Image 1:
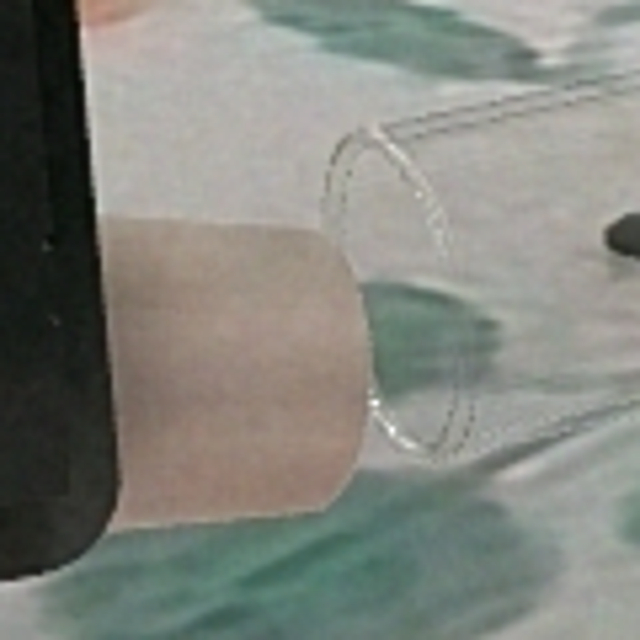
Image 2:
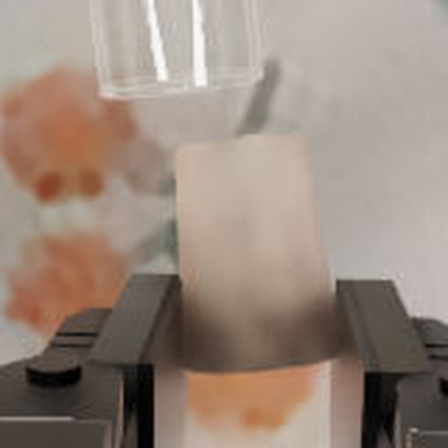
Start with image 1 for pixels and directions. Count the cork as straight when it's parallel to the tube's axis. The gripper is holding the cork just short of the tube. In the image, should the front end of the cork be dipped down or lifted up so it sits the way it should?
up

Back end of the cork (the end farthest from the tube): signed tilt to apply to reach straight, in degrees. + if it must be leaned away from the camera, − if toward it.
5°

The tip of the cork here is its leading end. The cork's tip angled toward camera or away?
away

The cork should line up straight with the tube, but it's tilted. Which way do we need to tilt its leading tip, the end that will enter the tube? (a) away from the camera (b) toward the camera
b

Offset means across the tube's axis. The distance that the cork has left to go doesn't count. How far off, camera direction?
5.5 mm too close to the camera.

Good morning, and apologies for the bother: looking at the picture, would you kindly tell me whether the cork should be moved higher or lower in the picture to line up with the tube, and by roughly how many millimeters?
Higher, by 3.0 mm
